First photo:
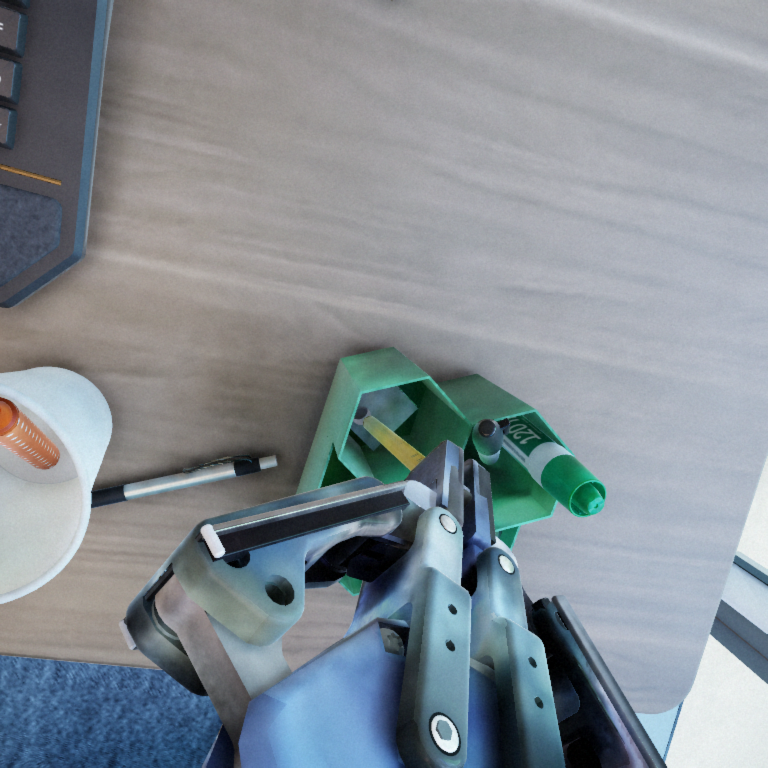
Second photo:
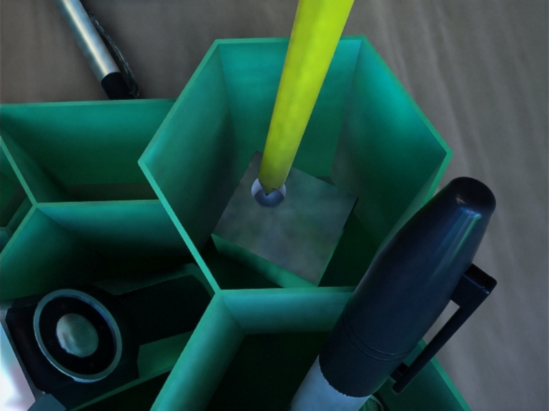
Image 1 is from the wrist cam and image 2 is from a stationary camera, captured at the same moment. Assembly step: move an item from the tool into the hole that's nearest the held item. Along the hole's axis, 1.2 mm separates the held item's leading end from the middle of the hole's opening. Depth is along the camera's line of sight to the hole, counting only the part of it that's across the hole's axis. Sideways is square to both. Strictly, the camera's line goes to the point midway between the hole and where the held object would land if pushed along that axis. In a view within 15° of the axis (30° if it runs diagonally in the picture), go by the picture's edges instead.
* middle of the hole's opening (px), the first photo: [361, 415]
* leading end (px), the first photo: [364, 418]
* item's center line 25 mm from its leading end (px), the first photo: [374, 426]
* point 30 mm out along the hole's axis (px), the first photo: [369, 431]
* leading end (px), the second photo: [266, 194]
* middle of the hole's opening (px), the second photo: [268, 190]
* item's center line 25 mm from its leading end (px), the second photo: [275, 164]
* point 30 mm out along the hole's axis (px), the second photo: [267, 151]
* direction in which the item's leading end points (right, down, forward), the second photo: [-0.10, 0.27, 0.96]
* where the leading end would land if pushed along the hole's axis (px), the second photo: [266, 196]
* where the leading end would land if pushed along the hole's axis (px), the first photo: [363, 417]

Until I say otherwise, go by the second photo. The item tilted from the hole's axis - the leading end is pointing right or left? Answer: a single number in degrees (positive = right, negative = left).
-5

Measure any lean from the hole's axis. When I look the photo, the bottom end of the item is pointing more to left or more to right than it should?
left

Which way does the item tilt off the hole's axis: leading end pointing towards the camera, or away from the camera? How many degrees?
1 deg away

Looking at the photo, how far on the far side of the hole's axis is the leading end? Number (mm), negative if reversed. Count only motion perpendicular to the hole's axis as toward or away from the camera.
-2

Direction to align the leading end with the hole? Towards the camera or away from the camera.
away

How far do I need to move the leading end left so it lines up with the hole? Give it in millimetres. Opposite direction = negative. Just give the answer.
-1

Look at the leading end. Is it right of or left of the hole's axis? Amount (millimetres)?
1 mm left

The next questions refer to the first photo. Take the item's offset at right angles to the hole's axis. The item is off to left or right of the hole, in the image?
Right

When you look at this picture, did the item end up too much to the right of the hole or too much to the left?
right
